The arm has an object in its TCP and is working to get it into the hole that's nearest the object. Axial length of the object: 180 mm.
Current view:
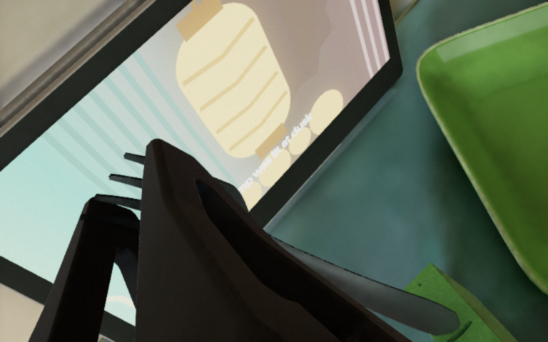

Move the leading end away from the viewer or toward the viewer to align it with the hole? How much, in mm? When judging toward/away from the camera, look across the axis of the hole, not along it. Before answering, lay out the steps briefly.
Leading end at (455, 328), hole at (459, 333)
Gap along the axis ≈ 13.5 mm
Pushed straight in, it lands at (470, 339)
Its miss has a component of 12.8 px toward the viewer
Scale that way ≈ 1.93 px/mm
Offset = 12.8 / 1.93 = 6.6 mm
=> away, 6.6 mm

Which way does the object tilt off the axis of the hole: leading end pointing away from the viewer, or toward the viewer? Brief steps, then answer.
If it were straight, the object would be seen about 36° from end-on
It's seen about 28° from end-on
Its tail end leans 36 - 28 = 8° toward the viewer, so its leading end points away from the viewer
=> away

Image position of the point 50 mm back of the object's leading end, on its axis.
(395, 302)

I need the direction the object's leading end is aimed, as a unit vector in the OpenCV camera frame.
[0.70, 0.40, 0.59]

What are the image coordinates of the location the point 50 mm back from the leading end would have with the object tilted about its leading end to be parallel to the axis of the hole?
(390, 284)
